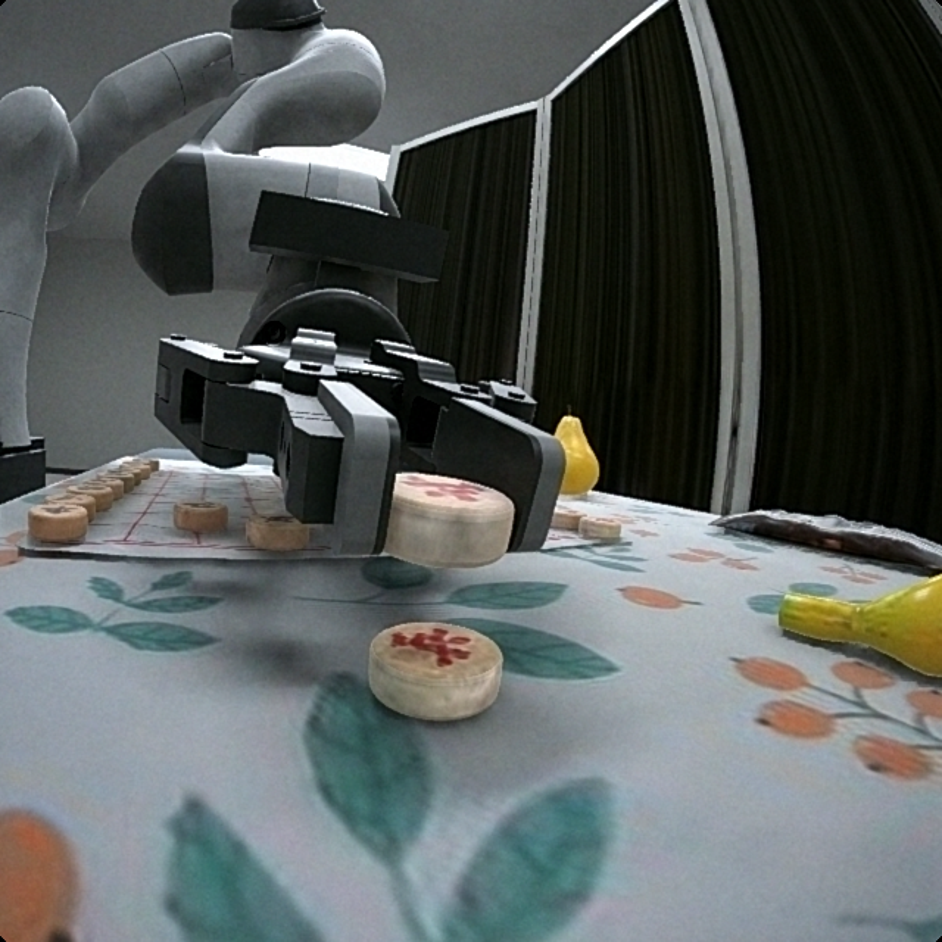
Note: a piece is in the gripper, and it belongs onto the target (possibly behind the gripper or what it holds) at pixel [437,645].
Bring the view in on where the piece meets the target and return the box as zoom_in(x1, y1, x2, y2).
zoom_in(290, 380, 640, 730)
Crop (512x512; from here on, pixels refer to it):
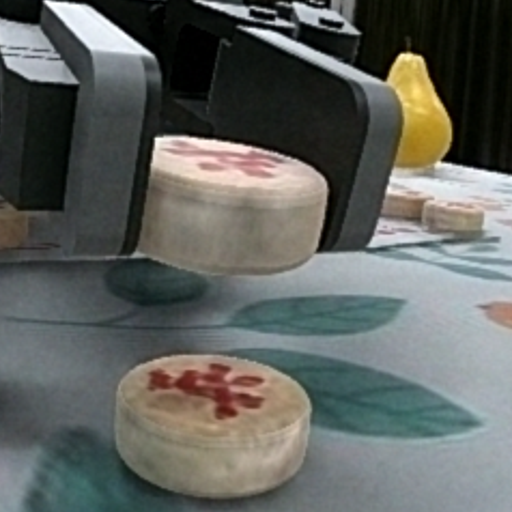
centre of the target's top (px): (215, 388)
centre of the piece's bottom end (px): (211, 238)
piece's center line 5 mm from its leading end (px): (217, 198)
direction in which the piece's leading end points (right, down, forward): [-0.16, 0.97, 0.17]
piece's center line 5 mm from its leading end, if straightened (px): (215, 196)
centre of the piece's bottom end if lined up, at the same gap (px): (229, 237)
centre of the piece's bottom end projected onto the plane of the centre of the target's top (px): (198, 390)
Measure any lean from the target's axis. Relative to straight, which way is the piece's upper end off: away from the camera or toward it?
Its upper end is off toward the camera.
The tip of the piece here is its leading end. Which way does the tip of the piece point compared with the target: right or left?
Left
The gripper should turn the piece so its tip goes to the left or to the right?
So the tip goes to the right.
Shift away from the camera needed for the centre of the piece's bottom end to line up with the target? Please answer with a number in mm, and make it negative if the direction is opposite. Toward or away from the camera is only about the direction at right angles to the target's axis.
1
